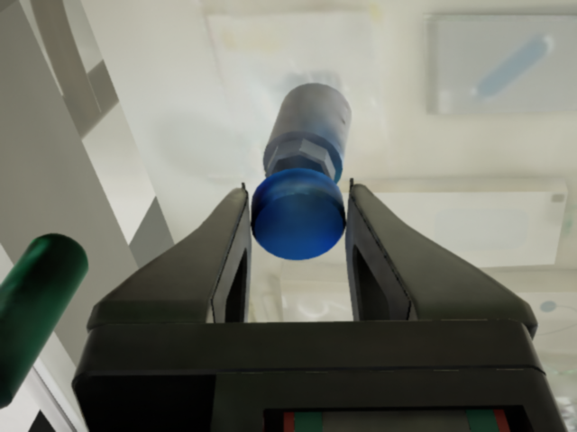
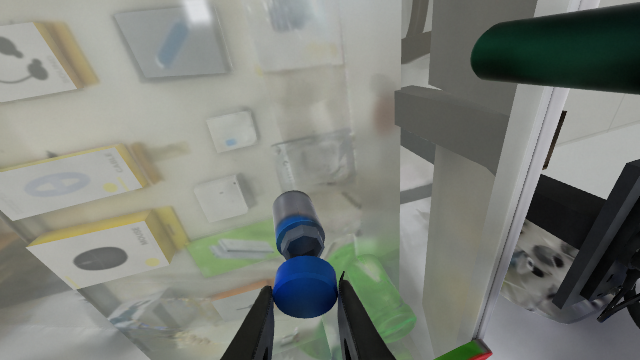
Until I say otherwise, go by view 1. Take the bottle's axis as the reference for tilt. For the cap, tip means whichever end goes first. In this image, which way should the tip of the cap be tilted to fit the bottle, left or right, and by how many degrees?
Right, 12 degrees
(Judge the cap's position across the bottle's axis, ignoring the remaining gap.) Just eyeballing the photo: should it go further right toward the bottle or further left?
It should go further left.
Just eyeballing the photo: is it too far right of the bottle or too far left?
It's too far right.
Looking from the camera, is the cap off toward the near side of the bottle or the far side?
Near side
